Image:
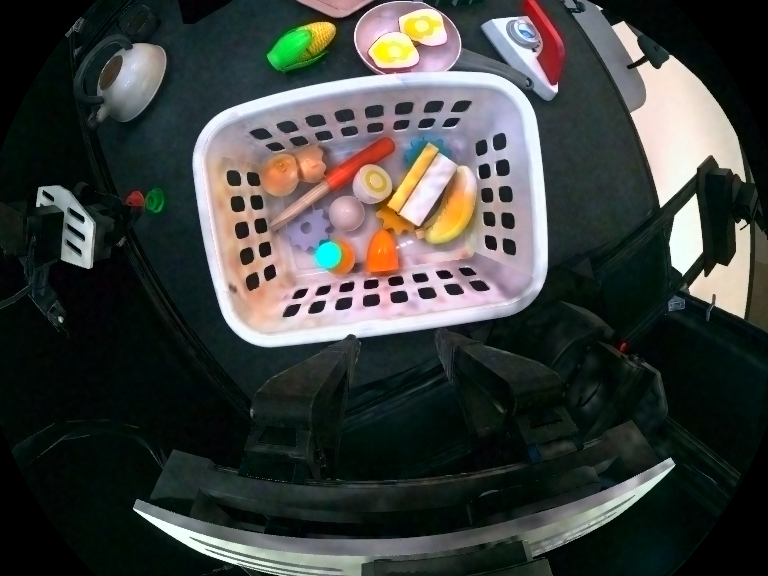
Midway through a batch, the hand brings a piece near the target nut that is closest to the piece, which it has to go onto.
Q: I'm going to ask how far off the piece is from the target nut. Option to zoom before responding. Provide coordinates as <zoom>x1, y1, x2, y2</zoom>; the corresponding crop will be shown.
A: <zoom>80, 160, 180, 260</zoom>
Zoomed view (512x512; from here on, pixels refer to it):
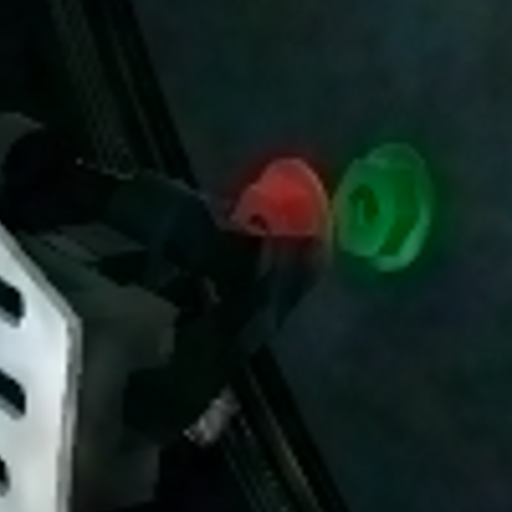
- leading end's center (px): (296, 225)
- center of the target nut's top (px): (361, 209)
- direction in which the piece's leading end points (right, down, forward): [0.08, -0.46, 0.88]
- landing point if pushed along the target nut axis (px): (364, 219)

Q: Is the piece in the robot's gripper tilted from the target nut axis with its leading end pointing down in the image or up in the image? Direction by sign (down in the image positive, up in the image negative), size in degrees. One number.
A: -12

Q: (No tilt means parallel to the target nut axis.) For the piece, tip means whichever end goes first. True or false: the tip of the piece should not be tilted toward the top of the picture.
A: True
